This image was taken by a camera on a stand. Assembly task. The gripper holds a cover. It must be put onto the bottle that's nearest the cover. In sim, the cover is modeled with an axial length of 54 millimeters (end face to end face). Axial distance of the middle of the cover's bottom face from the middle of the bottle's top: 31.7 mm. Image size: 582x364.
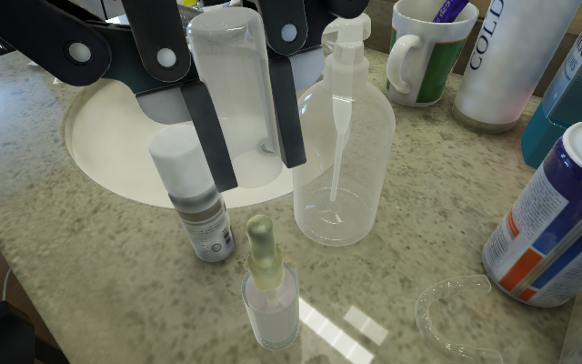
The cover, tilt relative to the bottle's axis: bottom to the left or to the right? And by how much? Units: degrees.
right, 2°

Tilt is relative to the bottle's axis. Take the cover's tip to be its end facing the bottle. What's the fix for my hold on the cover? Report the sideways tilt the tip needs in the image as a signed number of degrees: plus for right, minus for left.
-2°

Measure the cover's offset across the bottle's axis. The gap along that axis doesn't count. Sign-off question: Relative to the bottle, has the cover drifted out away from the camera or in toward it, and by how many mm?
Out away from the camera, 3 mm

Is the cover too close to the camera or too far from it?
Too far

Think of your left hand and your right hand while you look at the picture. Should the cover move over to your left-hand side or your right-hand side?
It should move over to the left-hand side.

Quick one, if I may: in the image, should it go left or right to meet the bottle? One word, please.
left

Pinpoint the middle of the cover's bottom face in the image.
(255, 168)

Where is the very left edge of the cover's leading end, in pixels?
(227, 173)

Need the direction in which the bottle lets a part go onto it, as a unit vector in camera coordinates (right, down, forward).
[0.04, 0.69, 0.72]

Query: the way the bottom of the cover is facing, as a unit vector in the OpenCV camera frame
[0.08, 0.69, 0.72]

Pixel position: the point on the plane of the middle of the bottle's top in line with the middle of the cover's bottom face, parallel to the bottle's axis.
(263, 218)
